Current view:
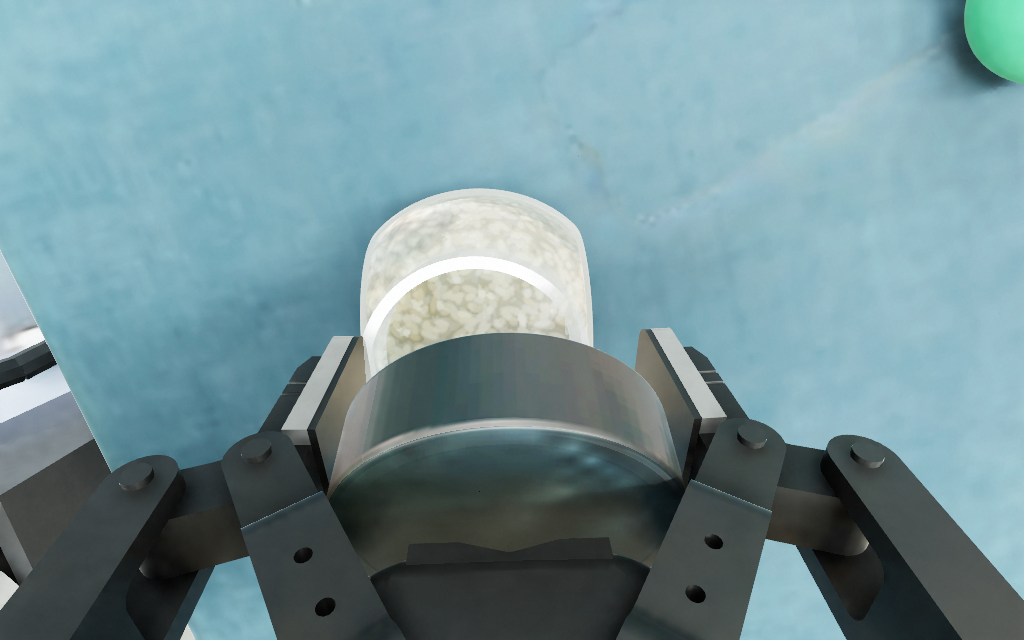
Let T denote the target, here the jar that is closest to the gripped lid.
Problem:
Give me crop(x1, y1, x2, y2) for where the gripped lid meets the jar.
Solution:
crop(220, 120, 740, 640)
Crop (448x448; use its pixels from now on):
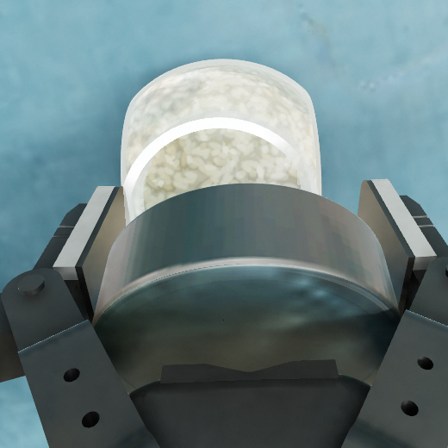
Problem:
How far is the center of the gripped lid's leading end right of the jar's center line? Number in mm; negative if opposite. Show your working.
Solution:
Leading end at (246, 281), jar at (220, 218)
Gap along the axis ≈ 29.4 mm
Pushed straight on, it lands at (244, 237)
Its miss has a component of 24.6 px right
Scale that way ≈ 3.32 px/mm
Offset = 24.6 / 3.32 = 7.4 mm
Final answer: 7.4
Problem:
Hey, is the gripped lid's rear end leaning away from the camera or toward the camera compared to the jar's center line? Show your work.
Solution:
If it were straight, the gripped lid would be seen about 26° from end-on
It's seen about 55° from end-on
Its rear end leans 55 - 26 = 29° away from the camera, so its leading end points toward the camera
Final answer: away
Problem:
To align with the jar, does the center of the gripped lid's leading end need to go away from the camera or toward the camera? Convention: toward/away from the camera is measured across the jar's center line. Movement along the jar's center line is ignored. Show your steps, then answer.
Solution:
Leading end at (246, 281), jar at (220, 218)
Gap along the axis ≈ 29.4 mm
Pushed straight on, it lands at (244, 237)
Its miss has a component of 17.8 px away from the camera
Scale that way ≈ 3.14 px/mm
Offset = 17.8 / 3.14 = 5.7 mm
Final answer: toward
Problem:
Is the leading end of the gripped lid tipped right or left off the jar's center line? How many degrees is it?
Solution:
left, 1°
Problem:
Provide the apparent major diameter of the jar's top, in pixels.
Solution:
203 px
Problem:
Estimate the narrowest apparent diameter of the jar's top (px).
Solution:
191 px
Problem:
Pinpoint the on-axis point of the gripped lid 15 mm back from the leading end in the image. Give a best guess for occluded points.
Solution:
(247, 338)
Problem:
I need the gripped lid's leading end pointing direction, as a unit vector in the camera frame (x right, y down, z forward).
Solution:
[-0.02, -0.66, 0.75]
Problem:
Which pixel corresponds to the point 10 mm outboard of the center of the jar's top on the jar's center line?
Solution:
(219, 230)
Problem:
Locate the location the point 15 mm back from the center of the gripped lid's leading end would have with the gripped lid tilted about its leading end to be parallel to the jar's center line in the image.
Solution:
(248, 313)
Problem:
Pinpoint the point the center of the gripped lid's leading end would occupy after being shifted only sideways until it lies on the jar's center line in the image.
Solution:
(216, 258)
